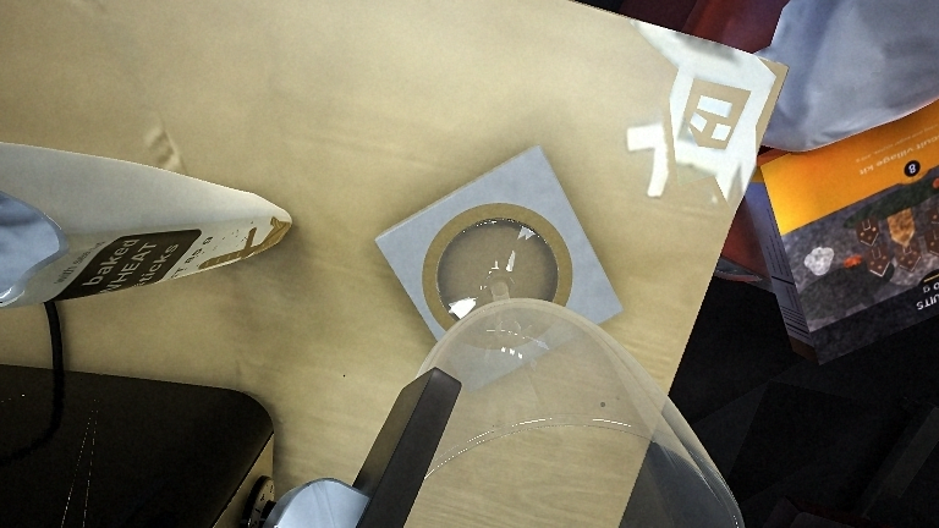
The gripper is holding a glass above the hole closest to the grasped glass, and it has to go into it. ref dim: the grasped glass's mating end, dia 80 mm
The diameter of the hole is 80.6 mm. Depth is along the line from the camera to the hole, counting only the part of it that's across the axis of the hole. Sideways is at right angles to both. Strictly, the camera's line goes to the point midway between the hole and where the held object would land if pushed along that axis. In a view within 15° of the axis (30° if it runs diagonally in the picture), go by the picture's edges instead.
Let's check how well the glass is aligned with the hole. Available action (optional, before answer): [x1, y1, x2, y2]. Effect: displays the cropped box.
[200, 8, 720, 528]
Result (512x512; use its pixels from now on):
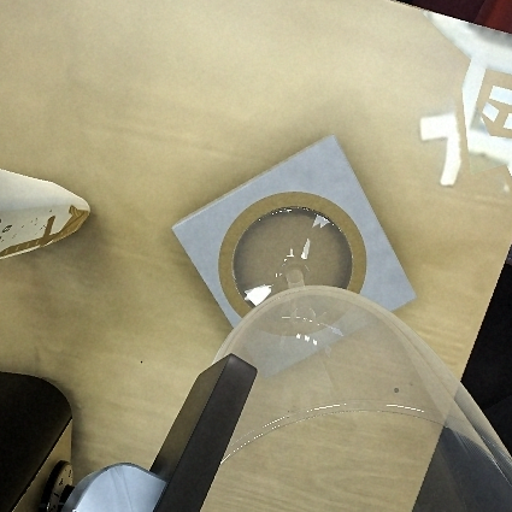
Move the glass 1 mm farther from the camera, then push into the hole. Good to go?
No. Swing the glass's back end 3.5° right and 2.1° closer to the camera, pivoting on its leading end. Then make that move, and push it straight in.
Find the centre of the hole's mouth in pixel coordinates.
[293, 266]
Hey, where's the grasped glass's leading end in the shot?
[292, 267]
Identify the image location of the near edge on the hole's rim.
[269, 211]
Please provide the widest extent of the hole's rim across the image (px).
120 px
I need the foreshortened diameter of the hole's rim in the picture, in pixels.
115 px
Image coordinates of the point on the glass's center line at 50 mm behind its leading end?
[298, 294]
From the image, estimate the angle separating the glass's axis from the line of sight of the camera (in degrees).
18.0°
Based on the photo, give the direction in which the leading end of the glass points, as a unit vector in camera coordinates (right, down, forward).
[0.00, -0.27, 0.96]
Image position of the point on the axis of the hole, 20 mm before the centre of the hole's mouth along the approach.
[296, 274]
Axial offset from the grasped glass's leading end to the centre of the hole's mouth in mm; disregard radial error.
Unclear at this size: roughly 0 to 26 mm. A closer look would help.
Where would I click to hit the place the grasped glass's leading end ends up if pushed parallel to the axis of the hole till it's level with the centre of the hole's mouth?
[291, 265]
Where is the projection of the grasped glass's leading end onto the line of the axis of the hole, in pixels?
[293, 268]
